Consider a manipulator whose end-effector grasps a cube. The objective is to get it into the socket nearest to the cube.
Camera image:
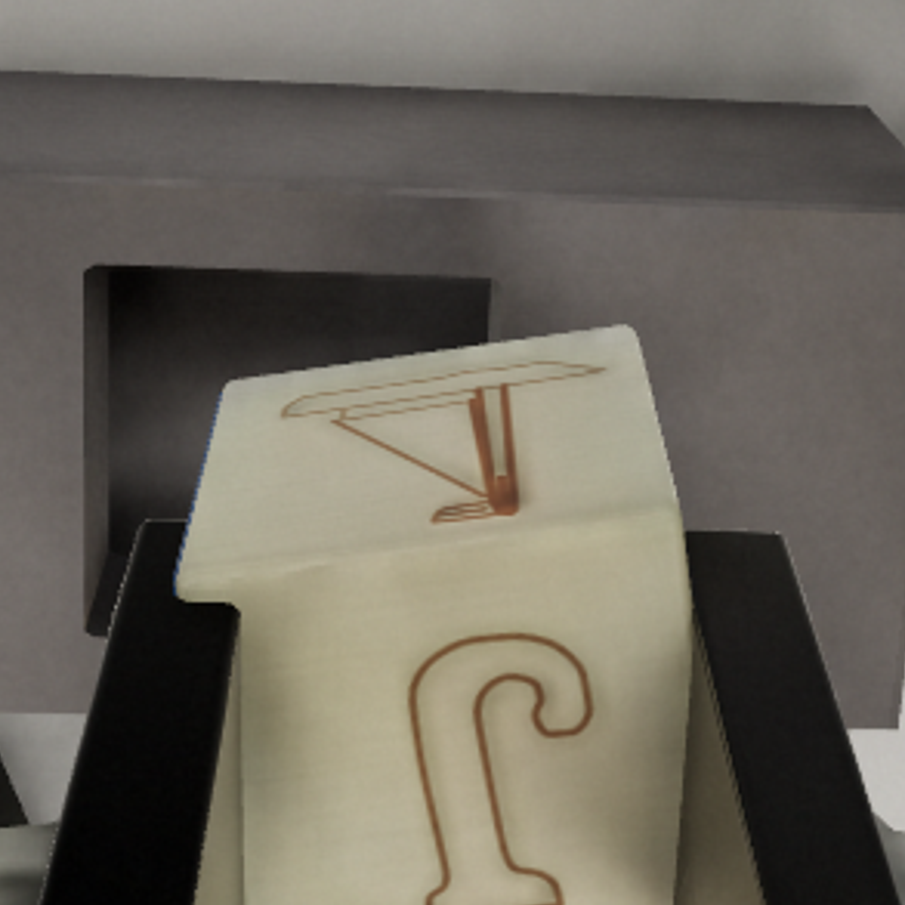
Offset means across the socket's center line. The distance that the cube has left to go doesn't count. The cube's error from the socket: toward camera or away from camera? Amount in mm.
Toward camera, 0.8 mm.
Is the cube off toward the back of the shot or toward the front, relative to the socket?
Toward the front
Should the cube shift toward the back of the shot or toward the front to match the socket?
Toward the back
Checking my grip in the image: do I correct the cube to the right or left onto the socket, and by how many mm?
Left, 12.9 mm
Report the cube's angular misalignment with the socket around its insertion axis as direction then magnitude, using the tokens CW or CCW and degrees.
CCW 11
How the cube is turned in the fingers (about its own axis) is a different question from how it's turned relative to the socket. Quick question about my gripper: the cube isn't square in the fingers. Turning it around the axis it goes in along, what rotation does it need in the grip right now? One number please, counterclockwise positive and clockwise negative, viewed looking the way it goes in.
-10°
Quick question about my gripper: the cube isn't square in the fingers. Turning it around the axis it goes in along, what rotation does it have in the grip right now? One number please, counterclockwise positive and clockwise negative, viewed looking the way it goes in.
10°
